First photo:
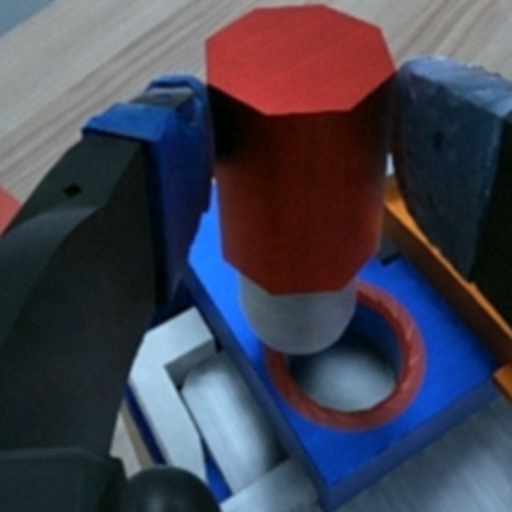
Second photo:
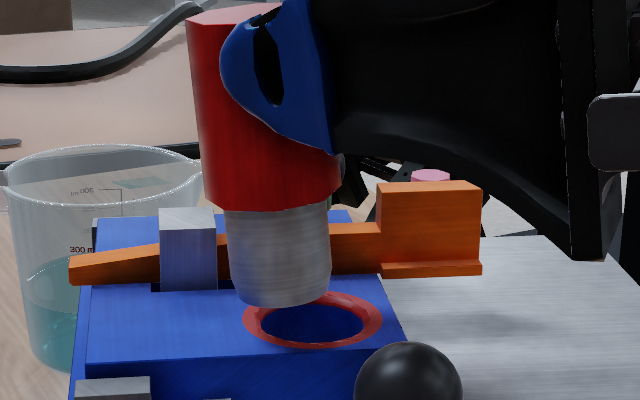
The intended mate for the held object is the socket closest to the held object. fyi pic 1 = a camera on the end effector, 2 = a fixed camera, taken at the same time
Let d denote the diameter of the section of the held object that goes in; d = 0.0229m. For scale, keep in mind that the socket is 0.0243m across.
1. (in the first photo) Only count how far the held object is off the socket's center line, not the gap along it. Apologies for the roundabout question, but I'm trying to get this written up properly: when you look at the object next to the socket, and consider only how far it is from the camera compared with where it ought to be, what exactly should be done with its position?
Move it closer to the camera
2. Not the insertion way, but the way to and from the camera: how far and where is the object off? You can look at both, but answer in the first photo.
2 mm too far from the camera
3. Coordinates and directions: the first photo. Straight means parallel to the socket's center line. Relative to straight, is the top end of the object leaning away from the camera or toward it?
It leans 6 degrees away from the camera.
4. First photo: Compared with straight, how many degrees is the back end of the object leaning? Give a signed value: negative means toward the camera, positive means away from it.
+6°
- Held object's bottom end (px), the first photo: (297, 309)
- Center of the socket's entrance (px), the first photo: (343, 347)
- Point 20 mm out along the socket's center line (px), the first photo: (347, 296)
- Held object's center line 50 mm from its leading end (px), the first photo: (297, 120)
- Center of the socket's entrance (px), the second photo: (312, 317)
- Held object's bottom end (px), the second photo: (283, 291)
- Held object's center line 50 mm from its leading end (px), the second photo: (261, 75)
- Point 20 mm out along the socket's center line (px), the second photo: (313, 238)
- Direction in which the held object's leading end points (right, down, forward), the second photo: [0.08, 0.96, 0.28]
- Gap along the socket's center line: 10 mm
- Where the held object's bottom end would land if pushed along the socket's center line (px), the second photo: (283, 330)
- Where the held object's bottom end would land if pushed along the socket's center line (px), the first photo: (297, 333)
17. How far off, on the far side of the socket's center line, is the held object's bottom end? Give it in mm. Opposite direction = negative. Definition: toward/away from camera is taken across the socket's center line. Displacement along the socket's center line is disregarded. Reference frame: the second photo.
-7
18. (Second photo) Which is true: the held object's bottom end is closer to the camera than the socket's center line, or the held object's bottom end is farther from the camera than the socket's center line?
Closer
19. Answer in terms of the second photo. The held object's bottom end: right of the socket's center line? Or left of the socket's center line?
Left
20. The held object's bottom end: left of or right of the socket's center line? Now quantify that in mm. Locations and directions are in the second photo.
Left, 7 mm
